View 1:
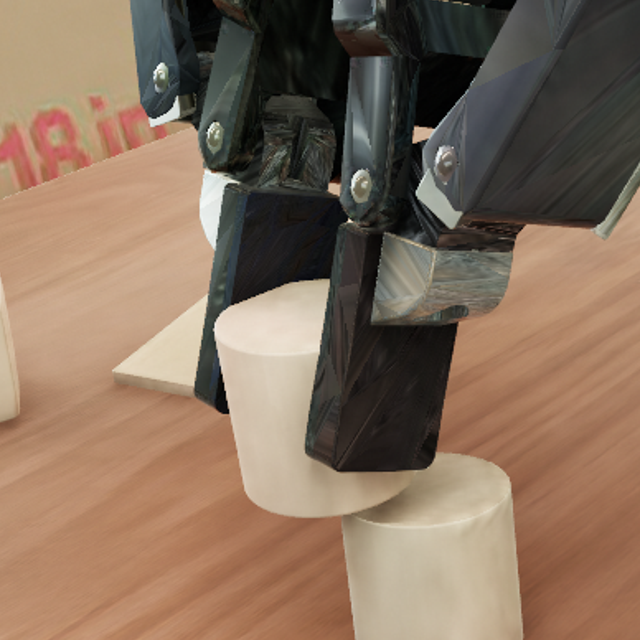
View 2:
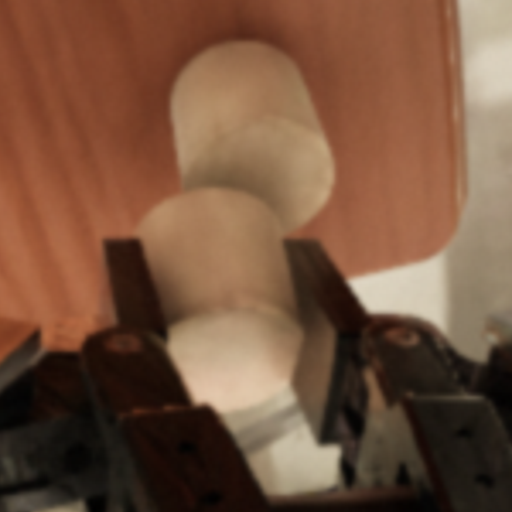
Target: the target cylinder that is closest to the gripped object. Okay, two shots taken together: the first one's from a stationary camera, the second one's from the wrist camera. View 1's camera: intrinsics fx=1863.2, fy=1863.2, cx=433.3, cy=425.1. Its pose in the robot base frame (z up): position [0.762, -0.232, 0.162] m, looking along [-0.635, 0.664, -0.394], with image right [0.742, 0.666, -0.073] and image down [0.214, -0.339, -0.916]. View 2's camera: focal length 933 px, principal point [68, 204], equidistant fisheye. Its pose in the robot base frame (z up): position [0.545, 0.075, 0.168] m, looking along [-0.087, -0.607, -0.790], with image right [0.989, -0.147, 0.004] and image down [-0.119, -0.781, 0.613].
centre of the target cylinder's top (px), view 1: [424, 486]
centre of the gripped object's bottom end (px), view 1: [331, 475]
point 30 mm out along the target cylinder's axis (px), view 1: [410, 317]
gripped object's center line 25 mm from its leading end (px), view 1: [310, 338]
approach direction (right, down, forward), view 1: [0.07, 0.92, 0.39]
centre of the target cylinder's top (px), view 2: [259, 184]
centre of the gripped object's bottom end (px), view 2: [205, 244]
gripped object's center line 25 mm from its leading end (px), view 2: [223, 345]
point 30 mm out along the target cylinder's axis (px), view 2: [289, 295]
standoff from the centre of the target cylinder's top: 3.2 mm
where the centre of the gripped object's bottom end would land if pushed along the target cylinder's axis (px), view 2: [203, 233]
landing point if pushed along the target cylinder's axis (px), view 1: [333, 493]
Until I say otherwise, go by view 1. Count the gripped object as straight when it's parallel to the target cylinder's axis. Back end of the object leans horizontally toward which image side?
Left
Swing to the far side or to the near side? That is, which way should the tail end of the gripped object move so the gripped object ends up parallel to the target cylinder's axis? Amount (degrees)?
far side, 3°
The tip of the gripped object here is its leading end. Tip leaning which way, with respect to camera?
Away from the camera.
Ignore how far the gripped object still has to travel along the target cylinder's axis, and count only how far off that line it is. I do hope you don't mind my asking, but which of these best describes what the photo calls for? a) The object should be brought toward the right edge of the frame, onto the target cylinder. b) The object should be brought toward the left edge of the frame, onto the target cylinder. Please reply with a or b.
a
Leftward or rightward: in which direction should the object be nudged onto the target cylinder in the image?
Rightward
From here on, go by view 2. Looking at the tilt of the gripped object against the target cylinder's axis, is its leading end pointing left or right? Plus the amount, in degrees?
0°
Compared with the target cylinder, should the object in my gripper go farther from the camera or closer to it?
It should go closer to the camera.
